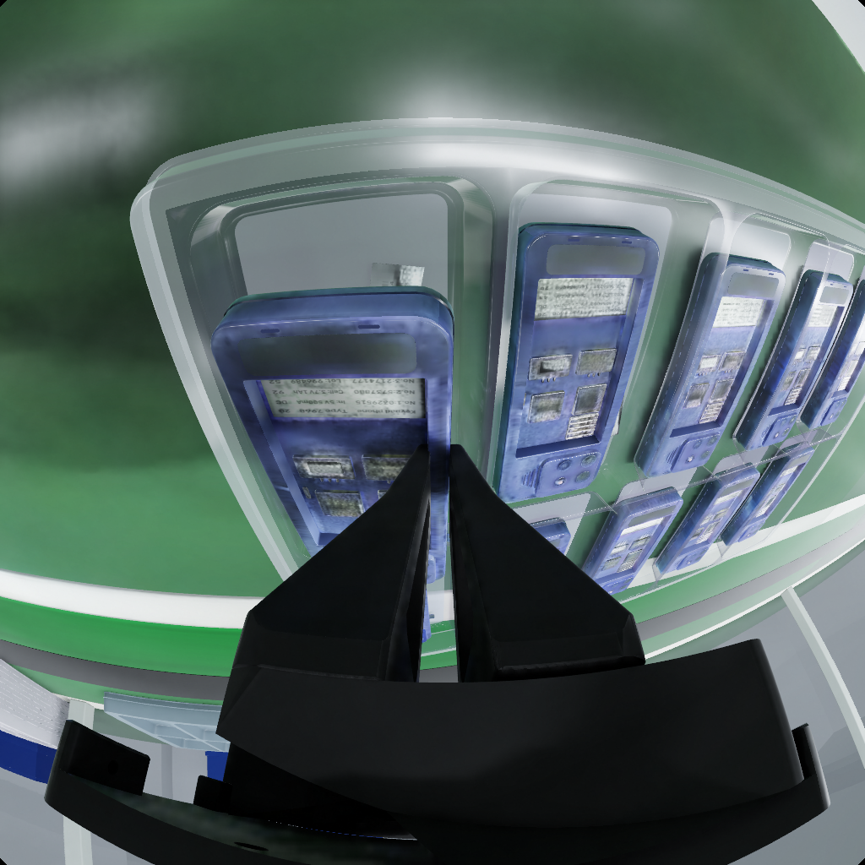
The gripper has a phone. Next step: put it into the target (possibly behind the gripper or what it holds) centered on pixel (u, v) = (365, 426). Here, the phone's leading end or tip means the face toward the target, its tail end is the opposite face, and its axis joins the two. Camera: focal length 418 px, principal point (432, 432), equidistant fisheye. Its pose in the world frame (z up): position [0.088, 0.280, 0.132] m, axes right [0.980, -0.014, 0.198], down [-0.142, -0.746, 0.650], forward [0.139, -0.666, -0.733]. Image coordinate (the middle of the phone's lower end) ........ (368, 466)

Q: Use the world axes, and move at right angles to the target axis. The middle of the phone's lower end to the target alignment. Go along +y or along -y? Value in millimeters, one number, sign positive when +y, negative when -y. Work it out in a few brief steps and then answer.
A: Move right ≈ 0.6 mm, along [1.00, -0.03, 0.00]
Move to the far side ≈ -5.4 mm, along [-0.03, -1.00, 0.00]
y: 0.6 × -0.03 + -5.4 × -1.0 = 5.4 mm
Answer: 5.4

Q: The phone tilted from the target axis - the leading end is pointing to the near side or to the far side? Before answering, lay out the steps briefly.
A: Leading end at (368, 466)
10 mm back along its center line: (365, 491)
If it were straight, that would be at (371, 489)
The difference has a component of 2.3 px to the far side
At about 2.13 px/mm, that's 2.3 / 2.13 = 1.1 mm
Its tail end leans asin(1.1 / 10) = 6° that way, so its leading end points to the near side
Answer: Near side

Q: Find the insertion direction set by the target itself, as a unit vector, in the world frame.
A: [0.00, 0.00, -1.00]

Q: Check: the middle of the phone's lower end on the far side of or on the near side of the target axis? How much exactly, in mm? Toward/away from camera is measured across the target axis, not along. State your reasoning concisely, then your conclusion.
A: Leading end at (368, 466), target at (365, 426)
Gap along the axis ≈ 13.8 mm
Pushed straight in, it lands at (365, 438)
Its miss has a component of 11.9 px to the far side
Scale that way ≈ 2.2 px/mm
Offset = 11.9 / 2.2 = 5.4 mm
Answer: Far side, 5.4 mm

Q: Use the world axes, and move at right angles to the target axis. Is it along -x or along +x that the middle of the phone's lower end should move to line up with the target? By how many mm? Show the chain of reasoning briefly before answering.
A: Move right ≈ 0.6 mm, along [1.00, -0.03, 0.00]
Move to the far side ≈ -5.4 mm, along [-0.03, -1.00, 0.00]
x: 0.6 × 1.0 + -5.4 × -0.03 = 0.8 mm
Answer: +x, 0.8 mm

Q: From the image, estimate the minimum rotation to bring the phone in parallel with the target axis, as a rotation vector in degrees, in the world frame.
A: [-6, 13, 0]

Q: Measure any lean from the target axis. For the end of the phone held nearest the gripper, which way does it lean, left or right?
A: left

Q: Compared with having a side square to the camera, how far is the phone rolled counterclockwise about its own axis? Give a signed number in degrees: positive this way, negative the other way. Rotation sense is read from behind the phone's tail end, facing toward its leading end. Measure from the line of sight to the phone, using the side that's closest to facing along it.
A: 12
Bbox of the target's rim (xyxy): [178, 174, 497, 563]
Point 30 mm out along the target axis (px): (374, 492)
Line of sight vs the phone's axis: 53°
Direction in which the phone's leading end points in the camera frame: [0.02, -0.74, 0.68]
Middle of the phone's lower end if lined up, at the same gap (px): (369, 453)
